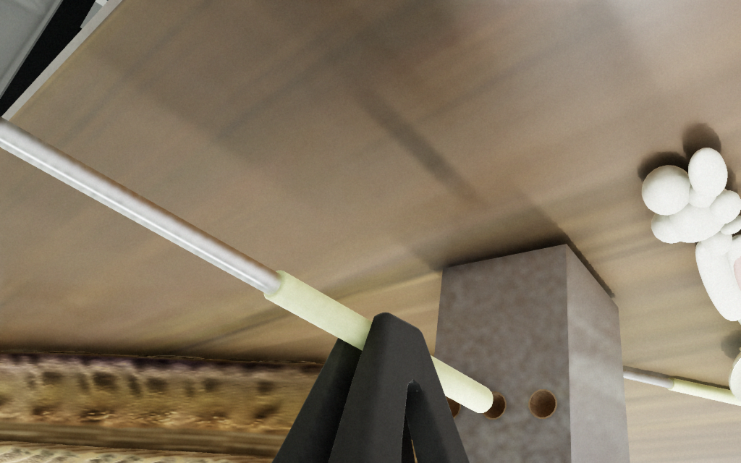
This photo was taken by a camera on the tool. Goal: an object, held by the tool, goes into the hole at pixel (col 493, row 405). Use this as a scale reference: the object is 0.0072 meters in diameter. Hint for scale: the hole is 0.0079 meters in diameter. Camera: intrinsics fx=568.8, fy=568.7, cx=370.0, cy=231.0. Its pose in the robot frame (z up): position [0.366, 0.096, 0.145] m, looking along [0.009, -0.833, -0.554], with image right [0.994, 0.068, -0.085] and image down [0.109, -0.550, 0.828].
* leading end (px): (485, 401)
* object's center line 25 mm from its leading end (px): (434, 373)
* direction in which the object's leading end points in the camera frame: [0.63, 0.47, 0.62]
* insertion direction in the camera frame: [0.60, 0.49, 0.63]
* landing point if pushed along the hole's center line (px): (518, 422)
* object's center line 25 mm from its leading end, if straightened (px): (437, 372)

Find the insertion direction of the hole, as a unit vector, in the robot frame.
[0.66, -0.75, 0.00]

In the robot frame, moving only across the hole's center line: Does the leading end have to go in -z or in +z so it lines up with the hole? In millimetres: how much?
6 mm -z

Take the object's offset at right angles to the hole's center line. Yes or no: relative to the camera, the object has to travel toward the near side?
No

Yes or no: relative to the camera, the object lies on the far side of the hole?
No

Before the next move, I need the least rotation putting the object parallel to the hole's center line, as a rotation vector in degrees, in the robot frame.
[0, 0, -2]

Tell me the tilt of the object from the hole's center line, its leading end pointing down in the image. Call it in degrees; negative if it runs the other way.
-2

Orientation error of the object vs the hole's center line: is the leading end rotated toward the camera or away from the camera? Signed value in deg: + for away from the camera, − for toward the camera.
-1
